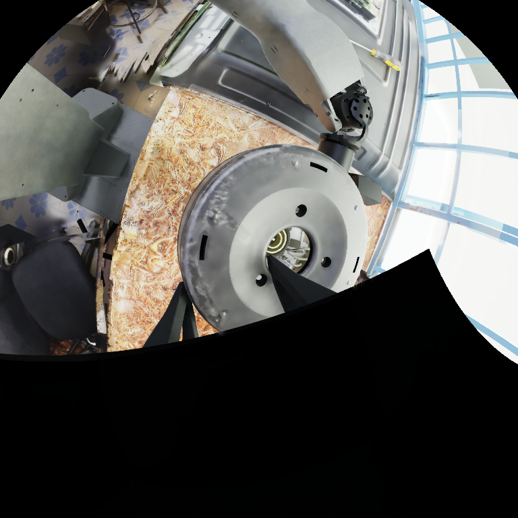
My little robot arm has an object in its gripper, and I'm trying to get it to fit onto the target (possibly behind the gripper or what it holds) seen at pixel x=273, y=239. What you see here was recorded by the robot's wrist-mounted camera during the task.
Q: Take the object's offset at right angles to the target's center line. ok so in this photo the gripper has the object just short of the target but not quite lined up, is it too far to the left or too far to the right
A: too far to the left
